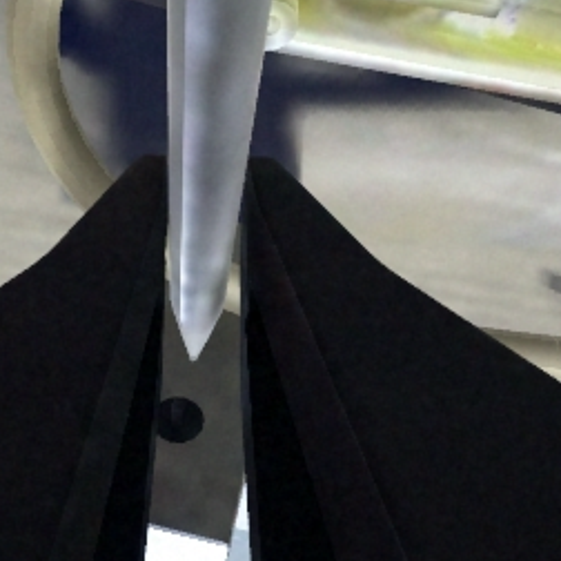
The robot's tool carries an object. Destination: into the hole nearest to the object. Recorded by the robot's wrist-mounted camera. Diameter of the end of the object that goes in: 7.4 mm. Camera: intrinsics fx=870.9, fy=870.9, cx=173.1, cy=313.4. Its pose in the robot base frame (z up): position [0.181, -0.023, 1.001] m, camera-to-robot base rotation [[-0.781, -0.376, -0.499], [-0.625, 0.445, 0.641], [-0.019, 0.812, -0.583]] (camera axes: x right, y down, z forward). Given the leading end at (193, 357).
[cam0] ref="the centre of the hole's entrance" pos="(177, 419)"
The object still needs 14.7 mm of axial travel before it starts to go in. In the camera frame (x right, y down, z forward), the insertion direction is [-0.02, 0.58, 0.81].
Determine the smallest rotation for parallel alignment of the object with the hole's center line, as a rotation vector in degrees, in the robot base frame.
[8, 6, 0]

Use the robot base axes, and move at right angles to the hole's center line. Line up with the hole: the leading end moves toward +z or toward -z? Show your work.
Move to the right ≈ -1.9 mm, along [-0.79, -0.61, 0.04]
Move further from the camera ≈ -2.8 mm, along [-0.03, -0.02, -1.00]
z: -1.9 × 0.04 + -2.8 × -1.0 = 2.7 mm
Answer: +z

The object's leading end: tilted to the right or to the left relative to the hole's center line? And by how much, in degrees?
0 deg

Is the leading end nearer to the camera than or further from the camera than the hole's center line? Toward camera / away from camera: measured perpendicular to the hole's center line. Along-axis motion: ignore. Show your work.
Leading end at (193, 357), hole at (177, 419)
Gap along the axis ≈ 14.7 mm
Pushed straight in, it lands at (190, 405)
Its miss has a component of 14.7 px further from the camera
Scale that way ≈ 5.28 px/mm
Offset = 14.7 / 5.28 = 2.8 mm
Answer: further

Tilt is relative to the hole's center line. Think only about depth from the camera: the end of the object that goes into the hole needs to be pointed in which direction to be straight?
Toward the camera

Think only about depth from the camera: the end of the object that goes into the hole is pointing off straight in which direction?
Away from the camera

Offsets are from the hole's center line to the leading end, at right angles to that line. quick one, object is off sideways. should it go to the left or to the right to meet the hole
to the left

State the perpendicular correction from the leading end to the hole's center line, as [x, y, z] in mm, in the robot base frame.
[1.6, 1.2, 2.7]

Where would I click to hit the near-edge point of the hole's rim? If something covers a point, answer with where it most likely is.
(176, 443)

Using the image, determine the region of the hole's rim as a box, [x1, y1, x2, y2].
[151, 397, 204, 442]

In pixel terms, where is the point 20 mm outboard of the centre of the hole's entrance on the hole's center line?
(181, 353)

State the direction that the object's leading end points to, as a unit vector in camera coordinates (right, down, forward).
[-0.01, 0.44, 0.90]
